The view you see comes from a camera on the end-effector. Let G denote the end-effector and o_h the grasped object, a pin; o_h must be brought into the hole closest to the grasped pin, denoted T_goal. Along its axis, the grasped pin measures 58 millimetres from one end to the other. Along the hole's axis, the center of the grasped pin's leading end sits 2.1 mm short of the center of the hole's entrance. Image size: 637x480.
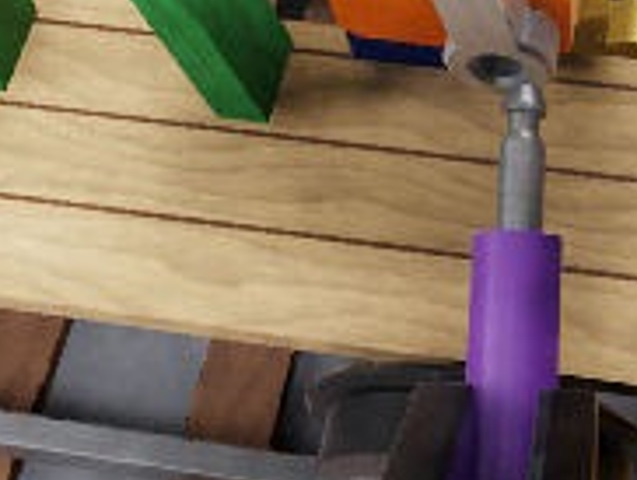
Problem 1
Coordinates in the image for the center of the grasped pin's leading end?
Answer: [525, 88]
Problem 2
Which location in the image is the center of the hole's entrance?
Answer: [497, 69]
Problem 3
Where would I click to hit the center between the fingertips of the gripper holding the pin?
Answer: [507, 466]
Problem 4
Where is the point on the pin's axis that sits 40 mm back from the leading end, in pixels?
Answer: [511, 402]
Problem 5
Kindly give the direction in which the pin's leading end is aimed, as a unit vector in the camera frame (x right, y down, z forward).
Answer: [0.04, -0.95, 0.31]
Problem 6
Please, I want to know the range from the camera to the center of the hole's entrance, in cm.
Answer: 17.9 cm
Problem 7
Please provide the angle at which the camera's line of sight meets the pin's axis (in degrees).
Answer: 73°
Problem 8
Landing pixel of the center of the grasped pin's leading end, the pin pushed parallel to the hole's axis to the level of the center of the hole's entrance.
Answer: [528, 73]
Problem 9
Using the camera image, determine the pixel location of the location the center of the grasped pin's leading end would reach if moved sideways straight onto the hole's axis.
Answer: [494, 83]
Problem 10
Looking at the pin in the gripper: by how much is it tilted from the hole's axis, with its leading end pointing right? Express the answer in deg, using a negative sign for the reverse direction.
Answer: -8
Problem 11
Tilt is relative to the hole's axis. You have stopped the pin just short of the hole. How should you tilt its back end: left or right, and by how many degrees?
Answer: Left, 8°
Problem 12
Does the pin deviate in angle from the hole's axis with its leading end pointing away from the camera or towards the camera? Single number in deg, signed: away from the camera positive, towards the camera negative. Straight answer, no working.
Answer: -11
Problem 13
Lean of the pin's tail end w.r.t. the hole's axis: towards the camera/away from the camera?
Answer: Away
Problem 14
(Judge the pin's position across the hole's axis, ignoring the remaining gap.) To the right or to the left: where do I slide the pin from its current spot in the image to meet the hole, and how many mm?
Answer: To the left, 4 mm
